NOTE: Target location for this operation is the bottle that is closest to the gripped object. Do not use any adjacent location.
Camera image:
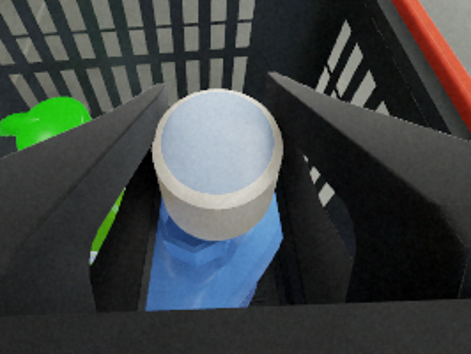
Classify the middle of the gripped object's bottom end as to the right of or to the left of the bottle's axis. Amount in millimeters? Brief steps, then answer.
Bottom at (217, 180), bottle at (195, 205)
Gap along the axis ≈ 13.9 mm
Pushed straight on, it lands at (218, 198)
Its miss has a component of 23.3 px right
Scale that way ≈ 3.46 px/mm
Offset = 23.3 / 3.46 = 6.7 mm
Answer: 6.7 mm right

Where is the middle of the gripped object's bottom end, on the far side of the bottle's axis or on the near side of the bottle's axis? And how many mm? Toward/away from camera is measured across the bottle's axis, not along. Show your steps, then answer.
Bottom at (217, 180), bottle at (195, 205)
Gap along the axis ≈ 13.9 mm
Pushed straight on, it lands at (218, 198)
Its miss has a component of 4.0 px to the far side
Scale that way ≈ 3.62 px/mm
Offset = 4.0 / 3.62 = 1.1 mm
Answer: 1.1 mm to the far side

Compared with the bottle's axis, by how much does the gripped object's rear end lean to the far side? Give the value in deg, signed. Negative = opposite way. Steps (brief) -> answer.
Bottom at (217, 180)
20 mm back along its center line: (217, 141)
If it were straight, that would be at (217, 146)
The difference has a component of 5.9 px to the far side
At about 4.18 px/mm, that's 5.9 / 4.18 = 1.4 mm
Its rear end leans asin(1.4 / 20) = 4° that way, so its bottom points to the near side
Answer: 4

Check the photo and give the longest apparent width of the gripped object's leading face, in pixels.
113

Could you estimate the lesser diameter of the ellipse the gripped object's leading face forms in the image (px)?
111

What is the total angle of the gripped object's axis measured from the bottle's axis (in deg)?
4

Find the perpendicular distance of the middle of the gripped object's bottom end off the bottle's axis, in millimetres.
6.8
